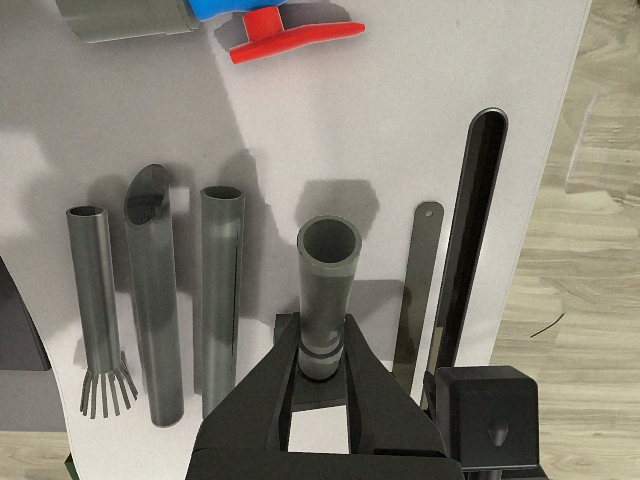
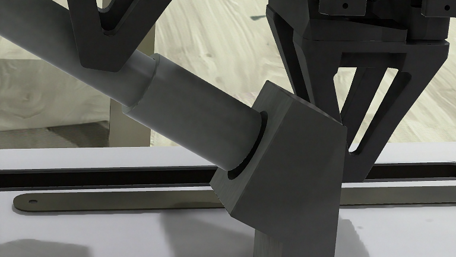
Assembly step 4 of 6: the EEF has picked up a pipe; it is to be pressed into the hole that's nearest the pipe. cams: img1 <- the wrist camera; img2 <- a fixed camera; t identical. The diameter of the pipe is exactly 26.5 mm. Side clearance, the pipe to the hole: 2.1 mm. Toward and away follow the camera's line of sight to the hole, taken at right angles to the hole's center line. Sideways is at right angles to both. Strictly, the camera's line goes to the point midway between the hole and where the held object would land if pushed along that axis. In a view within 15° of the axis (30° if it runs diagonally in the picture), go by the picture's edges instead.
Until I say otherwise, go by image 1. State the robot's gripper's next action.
Tilt the pipe's tail end 4° right and 5° to the far side, pivoting on its leading end. Then slide it straight in.
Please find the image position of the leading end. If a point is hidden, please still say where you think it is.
(318, 358)
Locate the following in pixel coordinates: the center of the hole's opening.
(317, 358)
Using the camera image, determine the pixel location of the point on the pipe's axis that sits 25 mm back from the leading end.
(319, 346)
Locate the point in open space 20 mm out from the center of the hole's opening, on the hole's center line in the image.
(321, 348)
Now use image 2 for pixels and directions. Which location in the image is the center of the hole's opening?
(247, 145)
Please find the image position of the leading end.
(242, 141)
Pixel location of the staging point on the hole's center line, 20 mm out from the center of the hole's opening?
(203, 122)
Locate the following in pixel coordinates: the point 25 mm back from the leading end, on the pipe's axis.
(189, 111)
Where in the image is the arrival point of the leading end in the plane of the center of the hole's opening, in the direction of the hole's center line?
(247, 144)
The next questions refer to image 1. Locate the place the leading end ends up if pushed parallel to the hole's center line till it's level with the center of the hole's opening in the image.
(318, 359)
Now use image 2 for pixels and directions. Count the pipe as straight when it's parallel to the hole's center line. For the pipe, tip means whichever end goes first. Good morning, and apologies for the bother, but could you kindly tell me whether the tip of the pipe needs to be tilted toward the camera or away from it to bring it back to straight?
Toward
